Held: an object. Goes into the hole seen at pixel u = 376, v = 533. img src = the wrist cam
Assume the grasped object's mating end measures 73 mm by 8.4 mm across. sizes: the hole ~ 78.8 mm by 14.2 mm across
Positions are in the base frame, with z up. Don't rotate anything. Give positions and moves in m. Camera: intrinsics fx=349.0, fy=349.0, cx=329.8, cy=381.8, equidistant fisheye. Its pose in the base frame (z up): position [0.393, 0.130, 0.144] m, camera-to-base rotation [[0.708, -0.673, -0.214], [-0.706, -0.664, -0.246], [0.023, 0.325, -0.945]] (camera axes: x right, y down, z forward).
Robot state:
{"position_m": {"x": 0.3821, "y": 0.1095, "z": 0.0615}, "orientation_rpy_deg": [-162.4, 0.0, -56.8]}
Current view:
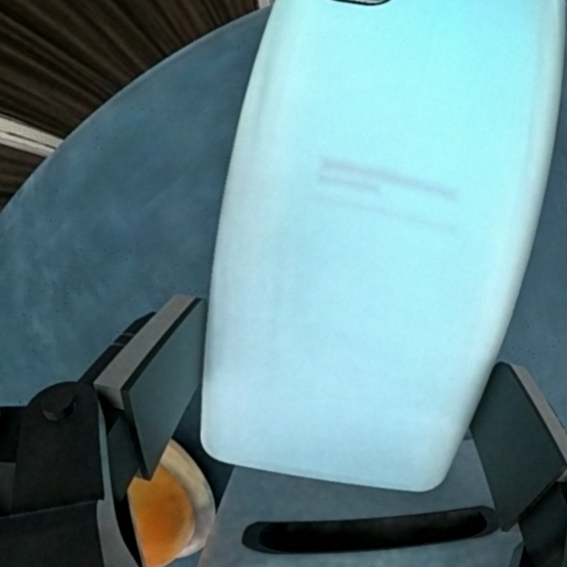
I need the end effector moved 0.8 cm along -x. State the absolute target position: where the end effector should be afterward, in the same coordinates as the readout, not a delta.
{"x": 0.3741, "y": 0.1095, "z": 0.0615}
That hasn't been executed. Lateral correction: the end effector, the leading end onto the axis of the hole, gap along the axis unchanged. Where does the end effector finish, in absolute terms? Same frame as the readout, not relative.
{"x": 0.3941, "y": 0.0984, "z": 0.0612}
